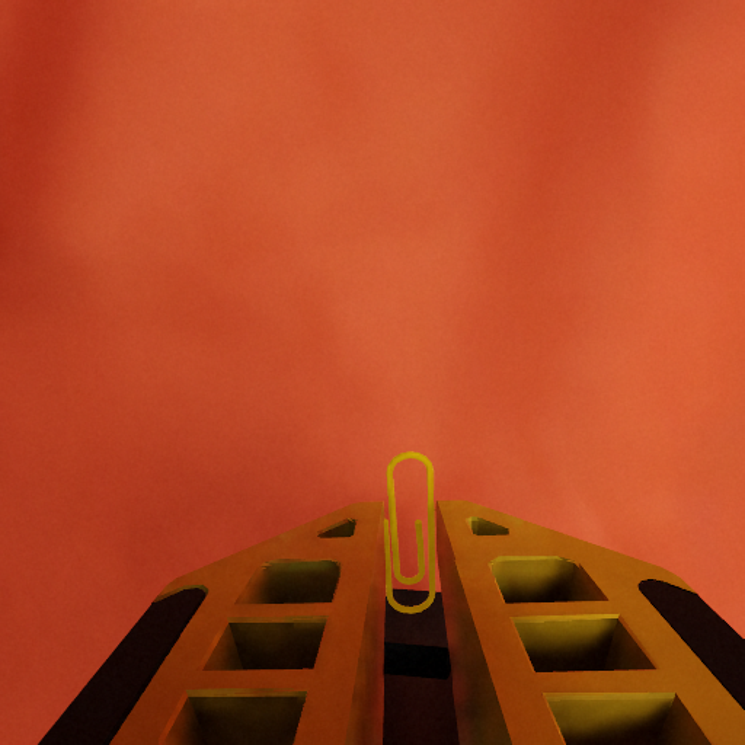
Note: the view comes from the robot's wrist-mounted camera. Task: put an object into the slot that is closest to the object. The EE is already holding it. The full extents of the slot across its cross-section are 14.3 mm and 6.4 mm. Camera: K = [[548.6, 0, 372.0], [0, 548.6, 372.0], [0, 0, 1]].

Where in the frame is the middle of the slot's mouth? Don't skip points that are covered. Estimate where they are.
[414, 660]
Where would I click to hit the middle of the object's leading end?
[411, 612]
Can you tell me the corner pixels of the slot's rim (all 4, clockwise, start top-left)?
[380, 641], [451, 647], [451, 680], [375, 673]
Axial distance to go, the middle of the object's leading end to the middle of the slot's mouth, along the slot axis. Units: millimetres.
12.3 mm
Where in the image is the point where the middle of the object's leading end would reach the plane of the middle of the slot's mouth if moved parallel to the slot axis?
[413, 650]
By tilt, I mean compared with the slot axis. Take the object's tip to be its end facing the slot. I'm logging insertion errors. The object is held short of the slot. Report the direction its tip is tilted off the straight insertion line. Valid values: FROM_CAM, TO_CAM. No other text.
TO_CAM
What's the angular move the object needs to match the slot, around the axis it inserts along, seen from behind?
9 degrees clockwise
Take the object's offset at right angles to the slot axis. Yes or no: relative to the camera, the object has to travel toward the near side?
Yes
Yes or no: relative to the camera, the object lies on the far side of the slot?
Yes
